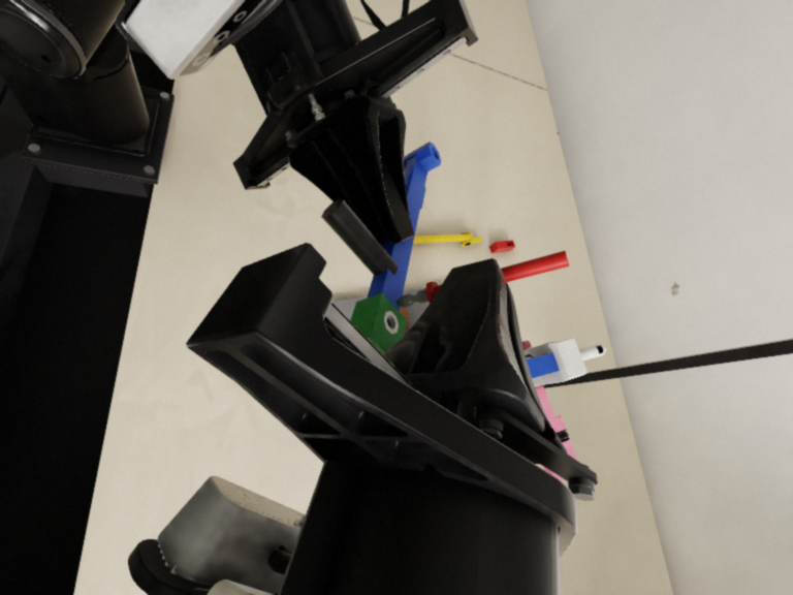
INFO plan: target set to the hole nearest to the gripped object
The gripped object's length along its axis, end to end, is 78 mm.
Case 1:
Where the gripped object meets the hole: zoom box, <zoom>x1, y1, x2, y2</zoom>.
<zoom>360, 260, 470, 370</zoom>
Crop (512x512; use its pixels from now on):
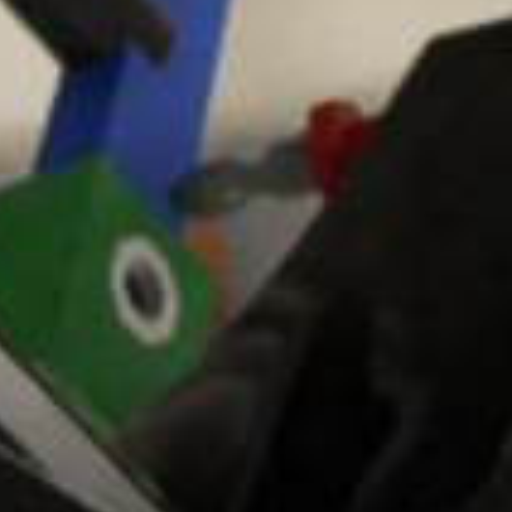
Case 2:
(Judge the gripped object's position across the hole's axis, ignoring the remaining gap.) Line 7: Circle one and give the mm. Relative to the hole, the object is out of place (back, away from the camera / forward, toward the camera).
Back, away from the camera, 5.5 mm
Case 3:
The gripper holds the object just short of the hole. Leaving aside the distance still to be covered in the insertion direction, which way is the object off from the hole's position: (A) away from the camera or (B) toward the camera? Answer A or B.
A
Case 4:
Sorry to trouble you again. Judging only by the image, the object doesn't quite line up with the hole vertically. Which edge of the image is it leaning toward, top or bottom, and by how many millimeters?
Top, 8.1 mm
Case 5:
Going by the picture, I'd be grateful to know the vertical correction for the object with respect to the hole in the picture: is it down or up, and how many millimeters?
Down, 8.1 mm
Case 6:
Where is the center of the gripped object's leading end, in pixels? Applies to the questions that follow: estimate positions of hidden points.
(175, 200)
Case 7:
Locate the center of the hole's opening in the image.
(144, 290)
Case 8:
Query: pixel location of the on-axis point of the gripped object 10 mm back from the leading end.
(257, 179)
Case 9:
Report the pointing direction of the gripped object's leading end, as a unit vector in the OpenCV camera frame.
[-0.84, 0.23, 0.49]
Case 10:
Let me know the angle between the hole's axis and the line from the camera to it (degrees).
56
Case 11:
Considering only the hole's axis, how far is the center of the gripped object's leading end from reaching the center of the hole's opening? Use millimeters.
3.2 mm
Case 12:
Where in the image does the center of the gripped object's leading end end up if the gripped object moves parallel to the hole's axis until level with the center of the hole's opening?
(150, 208)
